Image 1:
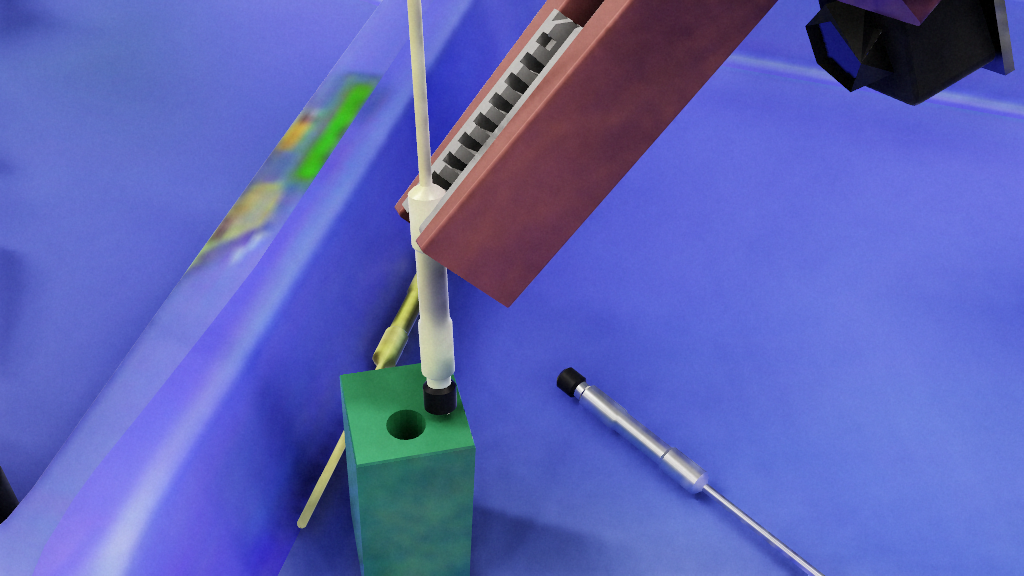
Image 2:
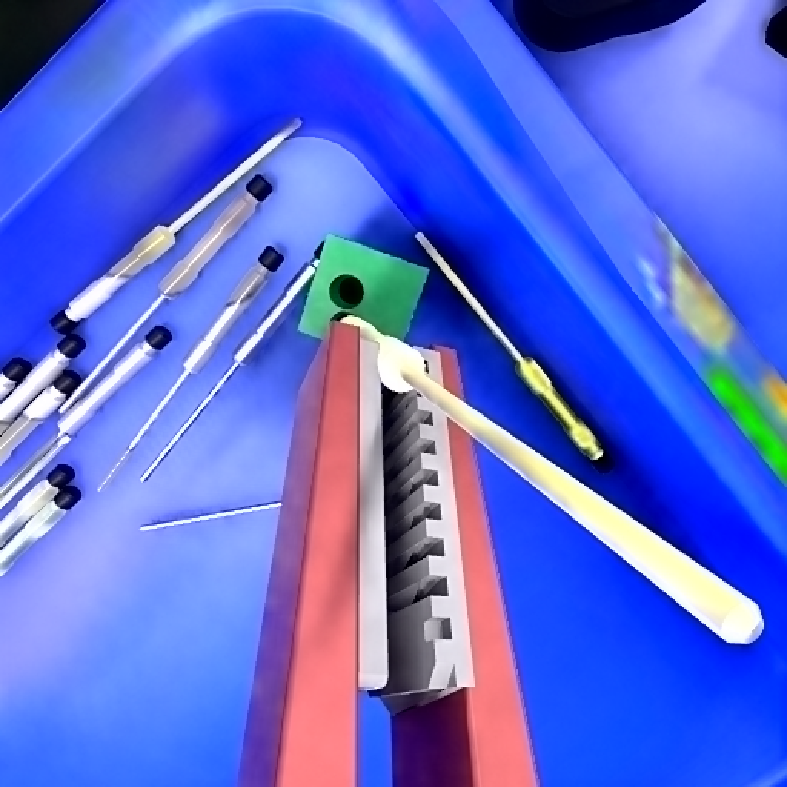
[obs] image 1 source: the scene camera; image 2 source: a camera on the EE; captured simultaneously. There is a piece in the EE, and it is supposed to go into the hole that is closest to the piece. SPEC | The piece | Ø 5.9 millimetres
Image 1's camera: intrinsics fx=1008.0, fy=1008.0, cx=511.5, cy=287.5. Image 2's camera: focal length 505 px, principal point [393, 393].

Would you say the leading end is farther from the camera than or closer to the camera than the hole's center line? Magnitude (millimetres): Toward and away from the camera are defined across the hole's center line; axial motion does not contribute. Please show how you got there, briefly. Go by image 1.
Leading end at [440, 408], hole at [406, 424]
Gap along the axis ≈ 1.1 mm
Pushed straight in, it lands at [440, 412]
Its miss has a component of 11.3 px farther from the camera
Scale that way ≈ 4.27 px/mm
Offset = 11.3 / 4.27 = 2.6 mm
Final answer: 2.6 mm farther
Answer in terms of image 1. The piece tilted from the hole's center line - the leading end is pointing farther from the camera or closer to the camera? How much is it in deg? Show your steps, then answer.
Leading end at [440, 408]
50 mm back along its center line: [423, 142]
If it were straight, that would be at [443, 179]
The difference has a component of 44.6 px farther from the camera
At about 3.78 px/mm, that's 44.6 / 3.78 = 11.8 mm
Its back end leans asin(11.8 / 50) = 14° that way, so its leading end points closer to the camera
Final answer: 14 degrees closer
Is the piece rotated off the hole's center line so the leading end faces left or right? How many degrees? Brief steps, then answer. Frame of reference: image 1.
Leading end at [440, 408]
50 mm back along its center line: [423, 142]
If it were straight, that would be at [443, 179]
The difference has a component of 19.3 px left
At about 6.66 px/mm, that's 19.3 / 6.66 = 2.9 mm
Its back end leans asin(2.9 / 50) = 3° that way, so its leading end points right
Final answer: 3 degrees right
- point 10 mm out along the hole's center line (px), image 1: [405, 385]
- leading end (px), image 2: [343, 325]
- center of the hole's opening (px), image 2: [346, 291]
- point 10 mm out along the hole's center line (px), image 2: [344, 292]
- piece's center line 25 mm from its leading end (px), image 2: [372, 346]
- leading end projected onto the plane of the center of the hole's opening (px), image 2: [343, 324]
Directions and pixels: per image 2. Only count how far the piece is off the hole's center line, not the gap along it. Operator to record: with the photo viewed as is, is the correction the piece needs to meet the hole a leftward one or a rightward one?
Rightward
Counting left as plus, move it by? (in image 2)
-0.8 mm
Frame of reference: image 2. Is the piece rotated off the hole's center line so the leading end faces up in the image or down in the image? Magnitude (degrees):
4 degrees up
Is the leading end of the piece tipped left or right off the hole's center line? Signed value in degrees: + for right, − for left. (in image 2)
-13
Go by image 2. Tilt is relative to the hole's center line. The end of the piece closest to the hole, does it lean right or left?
It leans left.
